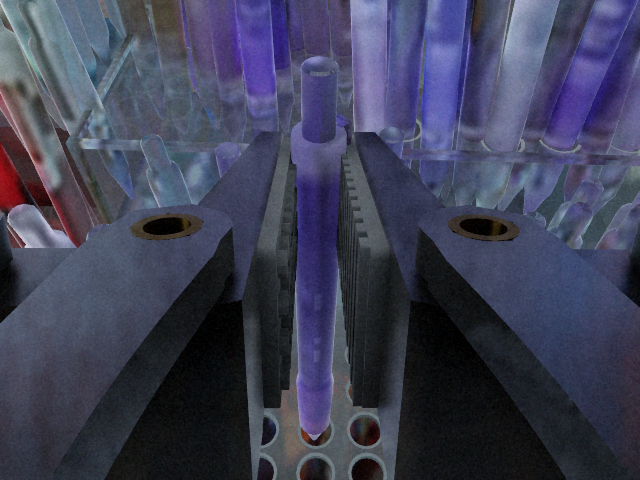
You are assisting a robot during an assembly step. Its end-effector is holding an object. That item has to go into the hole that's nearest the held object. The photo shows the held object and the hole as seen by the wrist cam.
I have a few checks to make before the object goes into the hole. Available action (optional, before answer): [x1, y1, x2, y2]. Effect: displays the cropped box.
[280, 380, 380, 480]
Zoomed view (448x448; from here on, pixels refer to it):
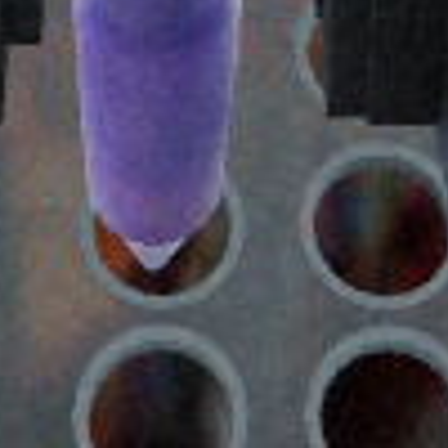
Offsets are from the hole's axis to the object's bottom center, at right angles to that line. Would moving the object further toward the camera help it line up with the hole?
No
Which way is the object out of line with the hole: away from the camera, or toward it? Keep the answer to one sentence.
It is out of line toward the camera.
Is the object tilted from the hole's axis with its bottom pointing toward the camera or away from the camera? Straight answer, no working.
toward
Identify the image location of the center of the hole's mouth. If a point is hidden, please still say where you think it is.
(161, 222)
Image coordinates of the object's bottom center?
(153, 263)
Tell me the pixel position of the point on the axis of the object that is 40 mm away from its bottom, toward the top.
(156, 28)
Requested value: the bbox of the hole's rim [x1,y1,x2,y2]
[91, 153, 231, 294]
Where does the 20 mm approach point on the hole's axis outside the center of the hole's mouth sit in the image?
(160, 133)
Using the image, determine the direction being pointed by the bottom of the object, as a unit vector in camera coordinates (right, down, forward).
[-0.01, 0.69, 0.73]
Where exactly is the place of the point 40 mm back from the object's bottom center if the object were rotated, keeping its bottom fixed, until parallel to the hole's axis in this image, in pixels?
(147, 72)
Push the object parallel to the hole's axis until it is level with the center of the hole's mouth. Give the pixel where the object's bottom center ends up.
(153, 267)
